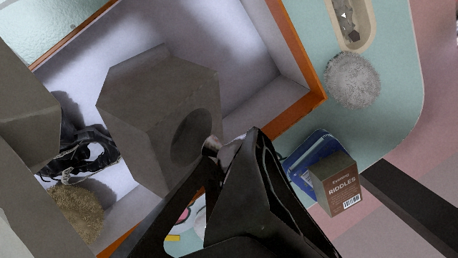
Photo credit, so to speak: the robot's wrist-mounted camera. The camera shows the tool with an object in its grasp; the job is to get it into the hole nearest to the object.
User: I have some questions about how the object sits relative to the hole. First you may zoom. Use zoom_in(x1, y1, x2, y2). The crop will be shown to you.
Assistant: zoom_in(130, 70, 260, 200)
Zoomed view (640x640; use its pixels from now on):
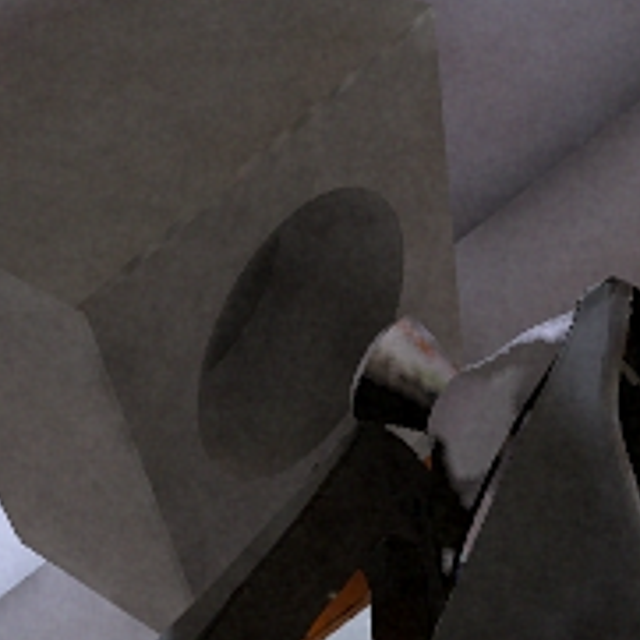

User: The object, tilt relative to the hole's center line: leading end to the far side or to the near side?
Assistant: near side

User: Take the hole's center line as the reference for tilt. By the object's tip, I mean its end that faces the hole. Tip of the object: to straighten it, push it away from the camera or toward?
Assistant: Away

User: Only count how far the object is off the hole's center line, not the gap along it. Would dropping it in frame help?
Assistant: Yes

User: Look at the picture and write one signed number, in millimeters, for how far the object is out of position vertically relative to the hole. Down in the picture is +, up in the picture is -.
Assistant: -1 mm

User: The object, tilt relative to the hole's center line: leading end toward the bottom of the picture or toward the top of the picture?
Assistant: up
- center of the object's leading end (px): (379, 364)
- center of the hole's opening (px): (309, 335)
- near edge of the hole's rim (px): (227, 295)
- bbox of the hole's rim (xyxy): [197, 186, 404, 481]
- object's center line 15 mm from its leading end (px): (494, 428)
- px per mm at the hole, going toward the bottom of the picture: 8.9
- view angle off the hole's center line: 60°
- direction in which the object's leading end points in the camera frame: [-0.85, -0.44, 0.30]
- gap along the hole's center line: 9 mm
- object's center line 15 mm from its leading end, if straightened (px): (492, 420)
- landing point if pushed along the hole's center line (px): (314, 331)
